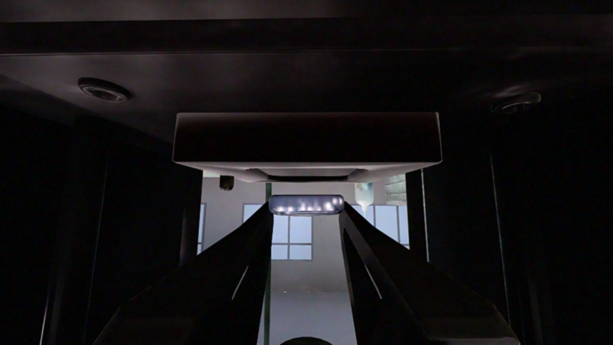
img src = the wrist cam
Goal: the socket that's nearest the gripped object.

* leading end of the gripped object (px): [305, 195]
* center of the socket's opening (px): [307, 176]
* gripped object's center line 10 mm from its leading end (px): [305, 212]
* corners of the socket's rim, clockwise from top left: [238, 168], [375, 168], [348, 181], [268, 181]
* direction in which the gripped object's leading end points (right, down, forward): [0.00, -0.99, 0.13]
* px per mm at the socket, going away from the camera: 0.2
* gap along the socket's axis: 8.4 mm
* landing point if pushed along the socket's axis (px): [305, 180]
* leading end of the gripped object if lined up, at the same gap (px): [307, 194]
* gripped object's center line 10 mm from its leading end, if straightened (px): [305, 212]
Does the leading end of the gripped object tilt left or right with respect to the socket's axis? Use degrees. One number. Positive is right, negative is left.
-1
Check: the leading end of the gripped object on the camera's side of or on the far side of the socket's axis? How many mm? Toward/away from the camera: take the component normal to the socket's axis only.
Unclear from this view: probably between 21.0 mm to the far side and 39.0 mm to the far side. A closer look or another angle would help.
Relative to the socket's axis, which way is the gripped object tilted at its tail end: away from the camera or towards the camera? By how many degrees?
0°
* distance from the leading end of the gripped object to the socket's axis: 23.7 mm
